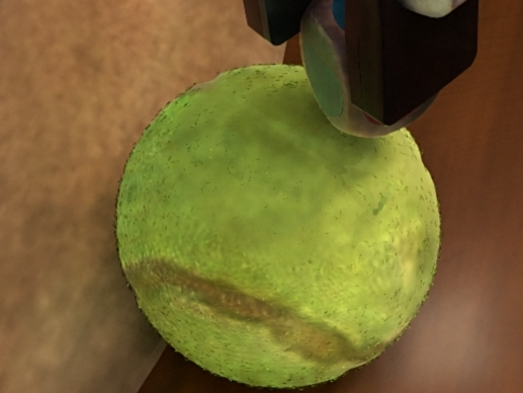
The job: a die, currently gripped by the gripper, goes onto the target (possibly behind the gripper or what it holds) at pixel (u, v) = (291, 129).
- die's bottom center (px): [368, 96]
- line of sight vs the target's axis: 38.1°
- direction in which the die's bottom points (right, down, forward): [0.05, 0.62, 0.78]
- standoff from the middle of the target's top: 6 mm
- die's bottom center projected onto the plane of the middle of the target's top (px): [364, 116]
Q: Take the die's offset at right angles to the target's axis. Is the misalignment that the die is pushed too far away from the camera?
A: Yes
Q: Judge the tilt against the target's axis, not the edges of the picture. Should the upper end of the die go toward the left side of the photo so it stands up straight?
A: No
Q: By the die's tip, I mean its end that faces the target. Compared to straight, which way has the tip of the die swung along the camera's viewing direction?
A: Toward the camera
